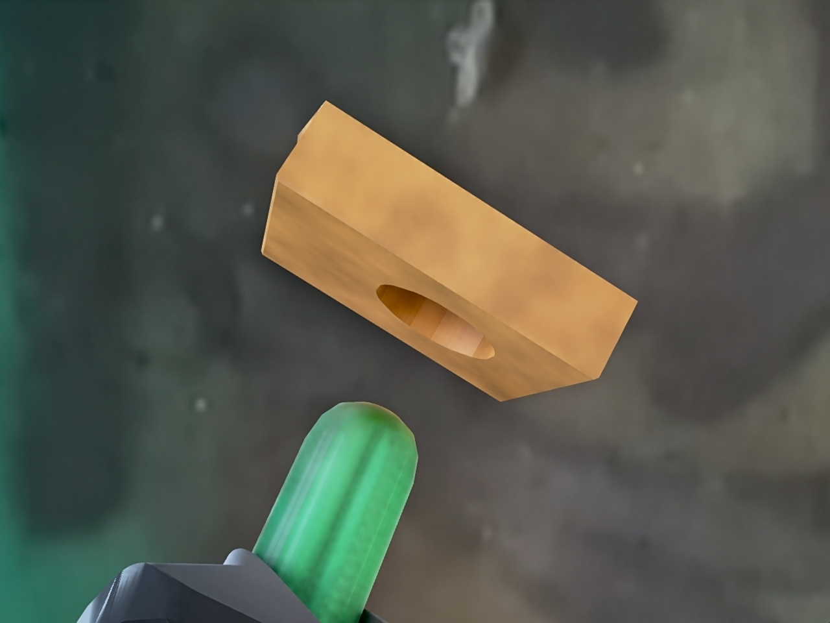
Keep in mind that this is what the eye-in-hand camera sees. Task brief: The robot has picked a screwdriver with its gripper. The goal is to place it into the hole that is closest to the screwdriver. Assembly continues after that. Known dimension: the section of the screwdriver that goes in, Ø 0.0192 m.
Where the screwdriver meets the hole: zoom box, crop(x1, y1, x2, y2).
crop(180, 193, 610, 623)
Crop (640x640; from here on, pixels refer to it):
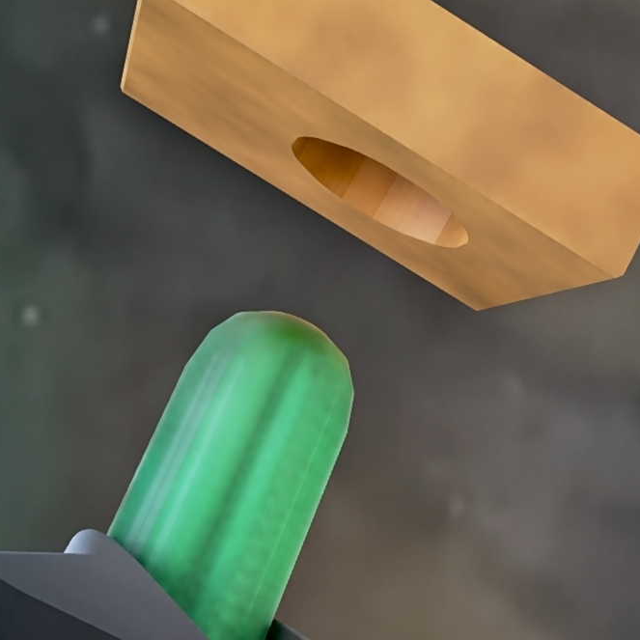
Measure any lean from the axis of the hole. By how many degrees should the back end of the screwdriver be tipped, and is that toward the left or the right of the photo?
6°, toward the left.
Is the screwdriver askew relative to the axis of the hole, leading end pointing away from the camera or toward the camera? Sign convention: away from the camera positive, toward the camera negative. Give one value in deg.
+11
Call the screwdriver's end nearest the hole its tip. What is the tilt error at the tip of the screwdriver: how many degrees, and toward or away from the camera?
11° away from the camera
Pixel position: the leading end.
[297, 326]
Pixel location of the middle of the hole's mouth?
[378, 193]
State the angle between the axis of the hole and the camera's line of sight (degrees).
75
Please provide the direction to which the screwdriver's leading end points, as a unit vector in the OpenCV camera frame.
[0.36, -0.83, 0.43]
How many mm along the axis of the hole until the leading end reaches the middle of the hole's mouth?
18.4 mm
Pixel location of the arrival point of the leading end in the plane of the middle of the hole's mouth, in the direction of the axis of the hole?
[375, 191]
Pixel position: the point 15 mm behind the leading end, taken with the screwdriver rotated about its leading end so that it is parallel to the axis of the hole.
[230, 441]
